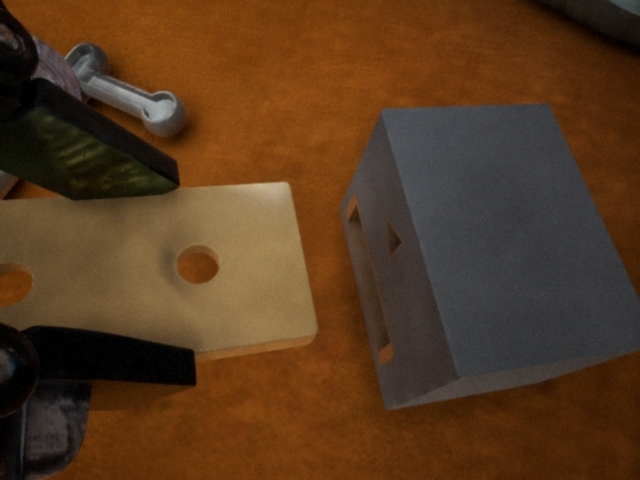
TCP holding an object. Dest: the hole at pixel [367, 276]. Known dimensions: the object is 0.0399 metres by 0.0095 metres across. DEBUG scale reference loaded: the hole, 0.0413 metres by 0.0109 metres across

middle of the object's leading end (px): [300, 260]
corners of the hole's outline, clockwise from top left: [356, 203], [390, 342], [378, 352], [348, 221]
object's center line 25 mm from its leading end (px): [196, 271]
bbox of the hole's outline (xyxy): [348, 203, 390, 352]
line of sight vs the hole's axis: 72 deg
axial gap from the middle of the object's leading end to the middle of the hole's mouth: 22 mm
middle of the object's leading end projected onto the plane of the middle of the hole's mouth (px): [383, 251]
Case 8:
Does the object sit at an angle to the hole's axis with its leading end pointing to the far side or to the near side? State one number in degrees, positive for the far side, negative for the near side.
1
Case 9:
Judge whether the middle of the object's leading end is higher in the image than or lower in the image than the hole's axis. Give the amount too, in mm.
6 mm higher
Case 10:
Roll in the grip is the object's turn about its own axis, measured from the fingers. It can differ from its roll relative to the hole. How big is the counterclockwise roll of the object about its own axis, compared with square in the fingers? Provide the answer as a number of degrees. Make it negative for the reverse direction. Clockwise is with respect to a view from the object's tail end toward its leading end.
1
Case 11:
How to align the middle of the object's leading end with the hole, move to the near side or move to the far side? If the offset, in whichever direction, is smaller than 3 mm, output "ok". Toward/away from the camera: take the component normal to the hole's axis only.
far side
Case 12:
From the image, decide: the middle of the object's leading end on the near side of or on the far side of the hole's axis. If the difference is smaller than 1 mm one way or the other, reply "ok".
near side
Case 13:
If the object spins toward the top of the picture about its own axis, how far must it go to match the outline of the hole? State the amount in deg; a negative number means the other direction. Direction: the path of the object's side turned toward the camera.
1
